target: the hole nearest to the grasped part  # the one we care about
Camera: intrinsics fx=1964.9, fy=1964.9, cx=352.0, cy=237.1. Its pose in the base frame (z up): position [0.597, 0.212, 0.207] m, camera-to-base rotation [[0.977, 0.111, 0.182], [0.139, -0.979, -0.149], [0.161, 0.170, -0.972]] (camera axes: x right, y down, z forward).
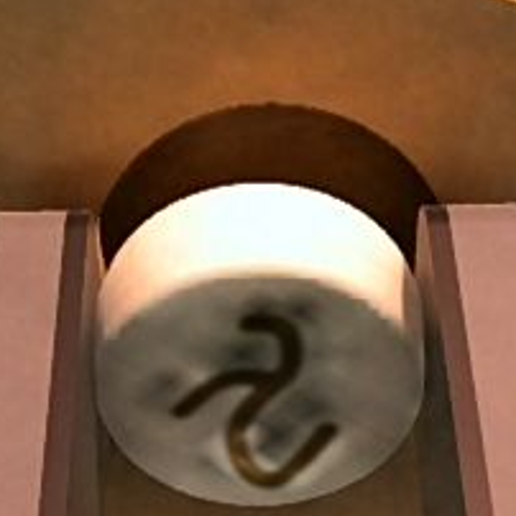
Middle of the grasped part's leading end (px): x=259, y=303
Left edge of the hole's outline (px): x=91, y=265
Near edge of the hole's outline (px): x=275, y=103
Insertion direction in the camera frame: [-0.03, -0.46, 0.89]
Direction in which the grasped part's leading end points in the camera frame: [-0.05, -0.61, 0.79]
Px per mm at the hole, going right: 13.3
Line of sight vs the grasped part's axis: 40 degrees
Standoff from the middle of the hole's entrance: 2.8 mm
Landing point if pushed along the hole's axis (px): x=259, y=285
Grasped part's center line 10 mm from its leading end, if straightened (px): x=257, y=374

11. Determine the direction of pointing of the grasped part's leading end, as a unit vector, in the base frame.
[0.03, 0.48, -0.88]

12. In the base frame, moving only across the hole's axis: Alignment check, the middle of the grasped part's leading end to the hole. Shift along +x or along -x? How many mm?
+x, 0.7 mm

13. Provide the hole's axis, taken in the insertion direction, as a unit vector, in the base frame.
[0.08, 0.31, -0.95]

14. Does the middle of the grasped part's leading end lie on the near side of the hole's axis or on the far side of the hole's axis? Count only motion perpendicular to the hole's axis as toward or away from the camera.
Far side

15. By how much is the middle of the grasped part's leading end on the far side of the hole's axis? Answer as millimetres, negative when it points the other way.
+1.5

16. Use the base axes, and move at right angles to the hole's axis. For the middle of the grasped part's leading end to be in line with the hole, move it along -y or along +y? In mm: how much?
+y, 1.5 mm

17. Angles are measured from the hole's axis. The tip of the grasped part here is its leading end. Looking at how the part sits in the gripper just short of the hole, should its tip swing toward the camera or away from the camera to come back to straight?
Its tip should swing 10° away from the camera.

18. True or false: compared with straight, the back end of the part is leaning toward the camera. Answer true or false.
false

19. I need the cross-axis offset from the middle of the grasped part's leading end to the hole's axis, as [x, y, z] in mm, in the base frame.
[0.7, 1.5, 0.6]
